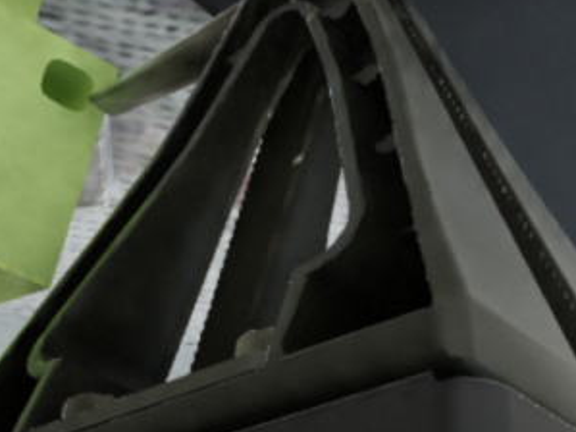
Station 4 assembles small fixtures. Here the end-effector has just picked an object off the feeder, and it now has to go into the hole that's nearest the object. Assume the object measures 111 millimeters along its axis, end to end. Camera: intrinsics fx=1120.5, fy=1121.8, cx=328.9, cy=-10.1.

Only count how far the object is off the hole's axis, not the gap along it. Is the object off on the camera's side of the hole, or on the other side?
the other side
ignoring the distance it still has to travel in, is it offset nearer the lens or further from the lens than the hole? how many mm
further from the lens, 1.4 mm
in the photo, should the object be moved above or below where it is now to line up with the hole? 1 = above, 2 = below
1
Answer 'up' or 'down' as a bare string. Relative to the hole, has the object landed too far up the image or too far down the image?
down
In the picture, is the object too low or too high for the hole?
It's too low in the picture.
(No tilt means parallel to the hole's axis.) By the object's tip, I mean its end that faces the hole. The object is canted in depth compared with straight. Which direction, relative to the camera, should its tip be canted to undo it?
Away from the camera
